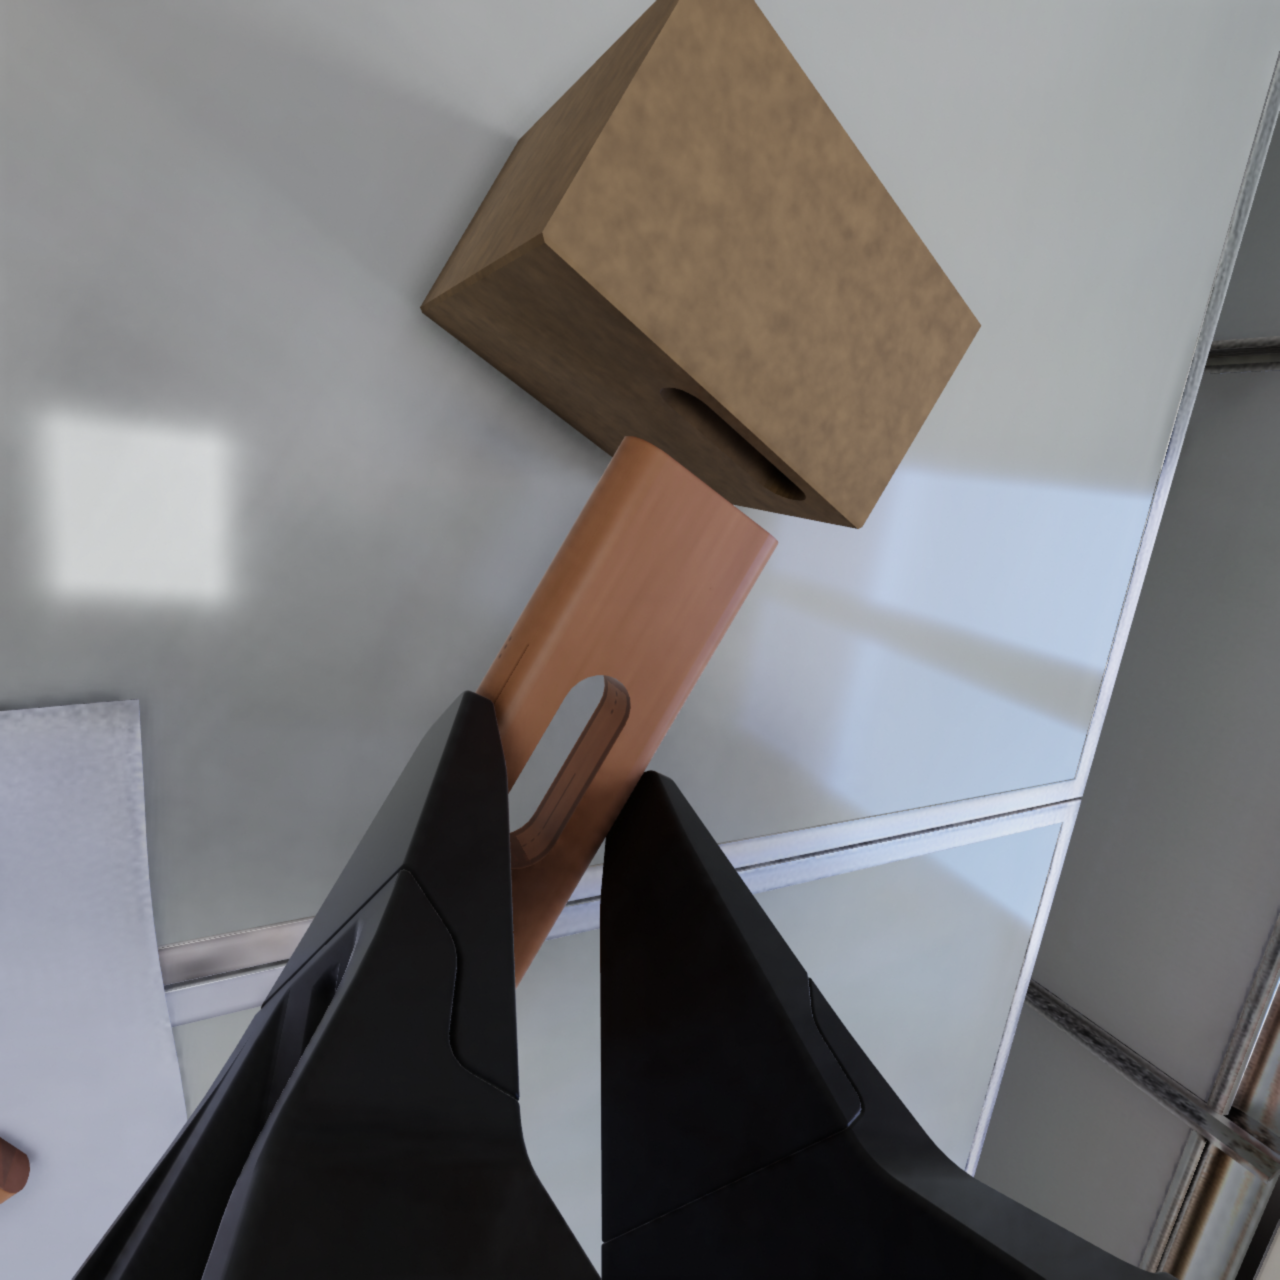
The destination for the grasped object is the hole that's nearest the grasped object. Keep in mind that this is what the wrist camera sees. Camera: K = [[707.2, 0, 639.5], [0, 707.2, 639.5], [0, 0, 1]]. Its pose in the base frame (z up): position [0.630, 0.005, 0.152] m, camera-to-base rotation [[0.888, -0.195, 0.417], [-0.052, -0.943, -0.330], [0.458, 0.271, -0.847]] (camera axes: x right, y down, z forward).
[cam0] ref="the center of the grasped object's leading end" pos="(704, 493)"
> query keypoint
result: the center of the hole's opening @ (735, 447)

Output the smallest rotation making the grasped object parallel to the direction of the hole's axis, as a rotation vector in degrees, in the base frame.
[0, 0, 0]
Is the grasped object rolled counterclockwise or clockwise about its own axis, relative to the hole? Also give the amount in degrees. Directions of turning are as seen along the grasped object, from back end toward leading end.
2.1 degrees counterclockwise
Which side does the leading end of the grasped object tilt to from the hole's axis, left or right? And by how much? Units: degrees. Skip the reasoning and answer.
0.2 degrees left
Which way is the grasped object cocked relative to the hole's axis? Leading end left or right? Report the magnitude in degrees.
0.2 degrees left
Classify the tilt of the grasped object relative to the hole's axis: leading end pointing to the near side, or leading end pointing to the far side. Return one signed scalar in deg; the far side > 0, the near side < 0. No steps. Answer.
-0.7
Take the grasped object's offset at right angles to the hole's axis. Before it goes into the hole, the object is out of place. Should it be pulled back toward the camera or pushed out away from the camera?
Pushed out
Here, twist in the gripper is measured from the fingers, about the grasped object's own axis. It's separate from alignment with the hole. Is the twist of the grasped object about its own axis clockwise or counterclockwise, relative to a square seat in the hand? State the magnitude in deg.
1.6 degrees counterclockwise
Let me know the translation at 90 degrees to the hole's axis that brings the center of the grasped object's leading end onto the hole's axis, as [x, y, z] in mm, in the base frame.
[2.9, -2.3, -5.3]
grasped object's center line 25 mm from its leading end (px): (616, 643)
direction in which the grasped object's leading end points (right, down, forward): [0.51, -0.86, -0.01]
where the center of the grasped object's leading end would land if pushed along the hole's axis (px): (739, 434)
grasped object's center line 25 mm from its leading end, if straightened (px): (616, 642)
